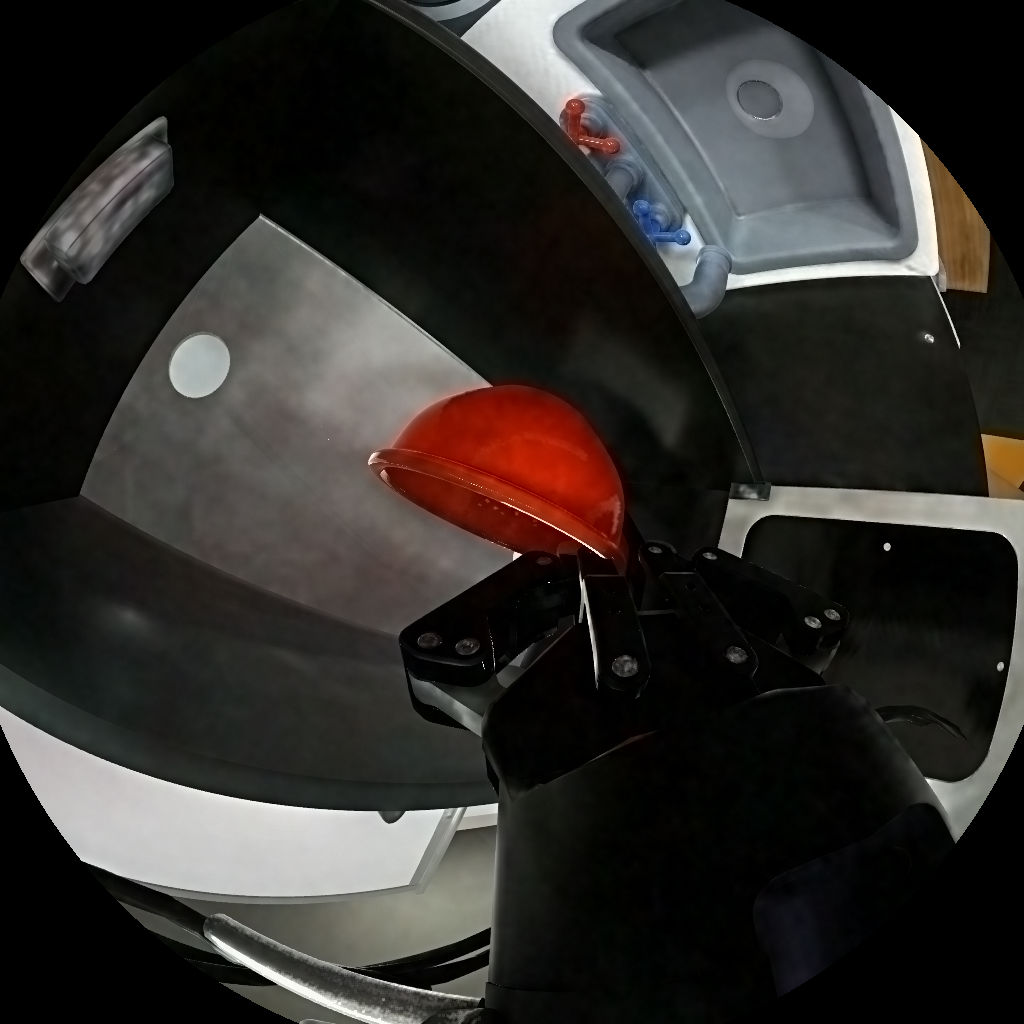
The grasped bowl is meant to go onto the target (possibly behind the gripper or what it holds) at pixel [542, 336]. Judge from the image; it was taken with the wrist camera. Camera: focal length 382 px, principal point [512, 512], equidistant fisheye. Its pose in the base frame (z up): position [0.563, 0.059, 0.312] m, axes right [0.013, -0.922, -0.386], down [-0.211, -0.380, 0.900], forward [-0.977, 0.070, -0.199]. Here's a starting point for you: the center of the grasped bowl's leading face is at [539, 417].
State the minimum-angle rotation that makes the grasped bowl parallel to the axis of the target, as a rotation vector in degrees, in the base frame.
[0, 0, 0]

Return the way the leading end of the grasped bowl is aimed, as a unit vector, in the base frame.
[0.00, 0.00, -1.00]

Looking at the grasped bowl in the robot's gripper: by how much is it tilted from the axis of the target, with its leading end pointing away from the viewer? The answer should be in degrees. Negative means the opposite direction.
0

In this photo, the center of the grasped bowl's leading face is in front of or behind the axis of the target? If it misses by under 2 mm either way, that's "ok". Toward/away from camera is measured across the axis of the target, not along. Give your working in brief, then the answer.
Leading end at [539, 417], target at [542, 336]
Gap along the axis ≈ 30.7 mm
Pushed straight on, it lands at [563, 364]
Its miss has a component of 17.4 px away from the viewer
Scale that way ≈ 1.27 px/mm
Offset = 17.4 / 1.27 = 13.7 mm
Answer: behind

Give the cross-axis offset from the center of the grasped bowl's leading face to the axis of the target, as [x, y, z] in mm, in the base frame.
[15.7, 11.9, 0.0]

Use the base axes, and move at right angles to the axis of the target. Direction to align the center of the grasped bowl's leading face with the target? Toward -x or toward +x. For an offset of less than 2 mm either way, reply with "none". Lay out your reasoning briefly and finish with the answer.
Move to the right ≈ -14.1 mm, along [-0.15, -0.99, 0.00]
Move away from the viewer ≈ -13.7 mm, along [-0.99, 0.15, 0.00]
x: -14.1 × -0.15 + -13.7 × -0.99 = 15.7 mm
Answer: +x

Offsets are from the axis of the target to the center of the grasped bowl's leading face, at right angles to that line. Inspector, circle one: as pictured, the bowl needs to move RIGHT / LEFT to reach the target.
Left

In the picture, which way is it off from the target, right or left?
right
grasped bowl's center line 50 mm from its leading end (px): [493, 522]
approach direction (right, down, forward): [0.39, -0.90, 0.20]
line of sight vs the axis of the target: 53°
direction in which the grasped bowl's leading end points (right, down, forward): [0.39, -0.90, 0.20]
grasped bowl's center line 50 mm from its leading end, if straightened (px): [493, 522]
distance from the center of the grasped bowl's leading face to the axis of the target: 19.7 mm
